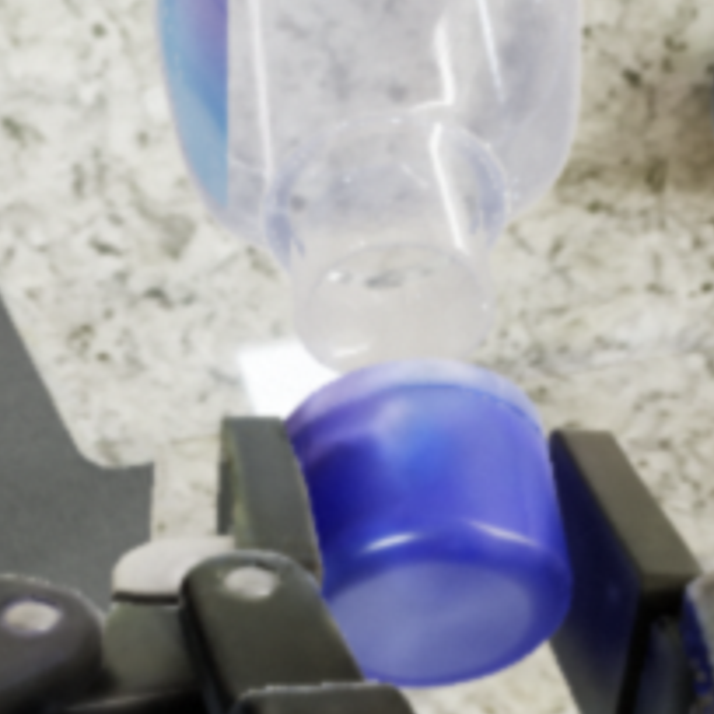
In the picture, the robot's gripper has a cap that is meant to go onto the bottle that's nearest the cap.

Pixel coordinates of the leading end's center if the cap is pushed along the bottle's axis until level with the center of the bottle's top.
(392, 303)
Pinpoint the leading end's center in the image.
(407, 451)
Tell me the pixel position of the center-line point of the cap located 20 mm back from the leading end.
(426, 595)
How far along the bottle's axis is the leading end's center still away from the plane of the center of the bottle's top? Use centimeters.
2.47 cm
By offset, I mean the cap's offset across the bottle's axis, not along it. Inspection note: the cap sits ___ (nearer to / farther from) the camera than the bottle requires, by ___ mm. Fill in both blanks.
Nearer to, 1.7 mm
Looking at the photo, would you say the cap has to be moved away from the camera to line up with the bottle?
Yes
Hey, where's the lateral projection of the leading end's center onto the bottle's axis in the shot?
(409, 461)
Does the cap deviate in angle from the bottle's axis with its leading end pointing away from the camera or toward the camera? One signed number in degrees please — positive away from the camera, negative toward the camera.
-1
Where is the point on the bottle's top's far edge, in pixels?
(401, 383)
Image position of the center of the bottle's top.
(394, 313)
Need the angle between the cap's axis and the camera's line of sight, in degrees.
49°
